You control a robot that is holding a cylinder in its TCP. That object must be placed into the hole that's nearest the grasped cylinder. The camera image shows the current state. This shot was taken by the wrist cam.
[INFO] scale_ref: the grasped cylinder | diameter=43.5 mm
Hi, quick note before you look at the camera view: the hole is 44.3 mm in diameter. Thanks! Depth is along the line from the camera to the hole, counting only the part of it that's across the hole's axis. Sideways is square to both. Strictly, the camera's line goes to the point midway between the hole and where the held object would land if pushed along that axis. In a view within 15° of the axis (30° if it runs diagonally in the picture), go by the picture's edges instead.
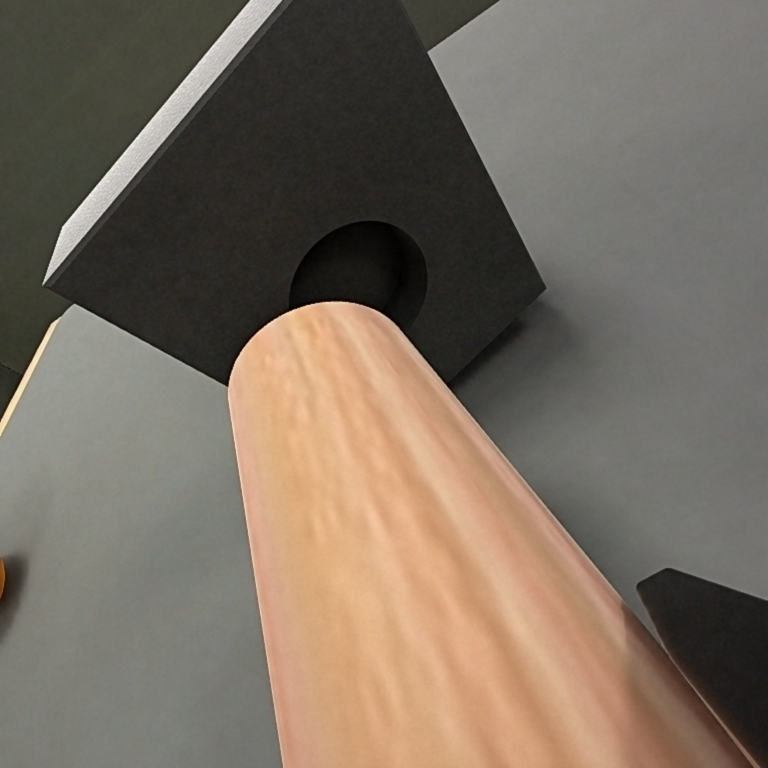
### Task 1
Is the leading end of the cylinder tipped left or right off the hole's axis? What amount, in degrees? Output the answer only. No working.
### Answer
Right, 3°

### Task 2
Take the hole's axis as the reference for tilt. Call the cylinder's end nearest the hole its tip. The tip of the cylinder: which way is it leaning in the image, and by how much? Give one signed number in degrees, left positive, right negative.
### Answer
-3°

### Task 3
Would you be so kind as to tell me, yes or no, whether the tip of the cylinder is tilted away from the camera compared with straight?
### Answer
Yes

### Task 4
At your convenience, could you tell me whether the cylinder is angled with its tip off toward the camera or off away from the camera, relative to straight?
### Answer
Away

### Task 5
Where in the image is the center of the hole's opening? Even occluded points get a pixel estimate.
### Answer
(362, 297)

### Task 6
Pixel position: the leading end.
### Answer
(326, 387)

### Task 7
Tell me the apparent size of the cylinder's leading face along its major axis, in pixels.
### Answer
189 px

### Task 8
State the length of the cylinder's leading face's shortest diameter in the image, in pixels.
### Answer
148 px

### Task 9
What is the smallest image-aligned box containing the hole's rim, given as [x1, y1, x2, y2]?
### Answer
[288, 220, 427, 360]

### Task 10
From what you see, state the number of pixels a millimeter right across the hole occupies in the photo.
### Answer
3.4

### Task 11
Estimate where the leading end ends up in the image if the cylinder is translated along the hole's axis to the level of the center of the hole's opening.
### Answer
(290, 324)
